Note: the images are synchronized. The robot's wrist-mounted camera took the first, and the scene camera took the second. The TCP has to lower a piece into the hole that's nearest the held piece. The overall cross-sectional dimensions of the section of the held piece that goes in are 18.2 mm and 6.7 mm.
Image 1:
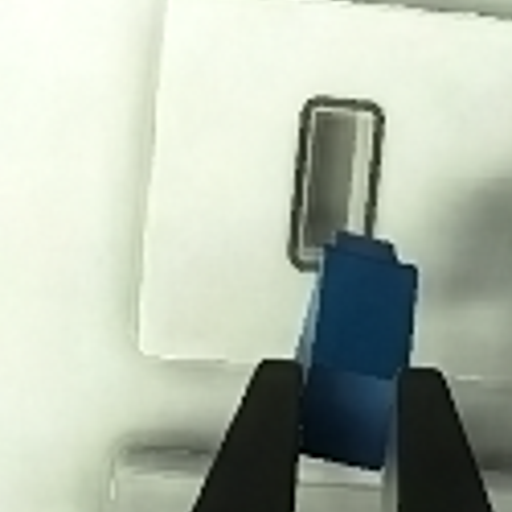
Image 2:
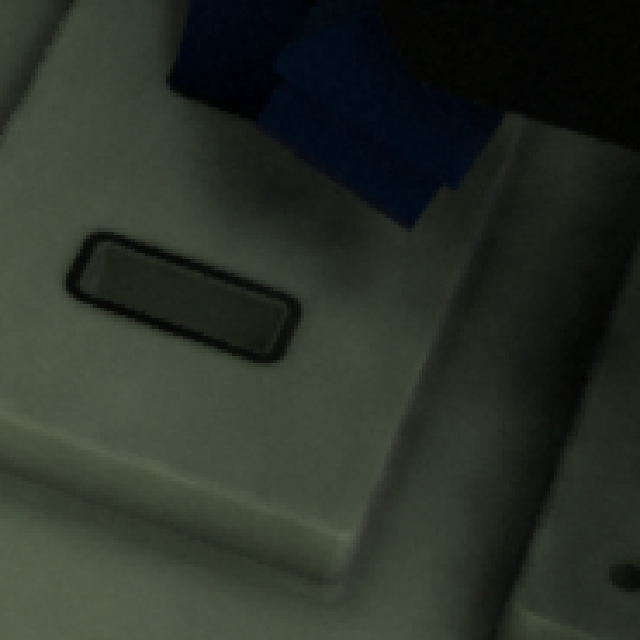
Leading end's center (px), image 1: x=345, y=310
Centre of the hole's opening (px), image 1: x=336, y=186
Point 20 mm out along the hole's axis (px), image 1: x=359, y=201
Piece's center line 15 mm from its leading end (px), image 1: x=345, y=368
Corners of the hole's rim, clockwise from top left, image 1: x=315, y=109, x=371, y=115, x=357, y=261, x=301, y=256
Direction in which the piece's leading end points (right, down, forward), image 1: [0.07, -0.25, 0.96]
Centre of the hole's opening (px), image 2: x=183, y=296
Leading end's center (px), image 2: x=345, y=158
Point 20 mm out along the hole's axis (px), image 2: x=222, y=148
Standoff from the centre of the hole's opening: 24.8 mm
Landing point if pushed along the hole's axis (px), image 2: x=292, y=342
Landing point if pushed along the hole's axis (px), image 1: x=319, y=274
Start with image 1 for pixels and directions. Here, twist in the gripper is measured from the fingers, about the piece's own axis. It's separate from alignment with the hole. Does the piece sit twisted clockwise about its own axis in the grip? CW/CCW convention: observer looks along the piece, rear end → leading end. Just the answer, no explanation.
Yes
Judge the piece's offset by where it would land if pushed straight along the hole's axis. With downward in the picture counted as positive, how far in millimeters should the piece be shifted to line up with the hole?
-11.8 mm
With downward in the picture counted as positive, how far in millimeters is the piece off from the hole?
+11.8 mm
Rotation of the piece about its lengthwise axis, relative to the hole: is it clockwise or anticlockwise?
Clockwise
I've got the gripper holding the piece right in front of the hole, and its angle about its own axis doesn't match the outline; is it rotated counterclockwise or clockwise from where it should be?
It's rotated 8° clockwise from where it should be.
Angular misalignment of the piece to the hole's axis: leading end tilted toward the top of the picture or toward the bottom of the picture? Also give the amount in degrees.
12° up
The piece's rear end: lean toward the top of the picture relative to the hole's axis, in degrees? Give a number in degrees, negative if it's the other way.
-12
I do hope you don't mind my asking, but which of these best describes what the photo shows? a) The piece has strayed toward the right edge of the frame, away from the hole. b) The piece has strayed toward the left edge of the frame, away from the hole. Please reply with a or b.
b
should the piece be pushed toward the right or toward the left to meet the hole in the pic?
toward the right
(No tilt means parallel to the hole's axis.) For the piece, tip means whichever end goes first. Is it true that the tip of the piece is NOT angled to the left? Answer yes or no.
yes
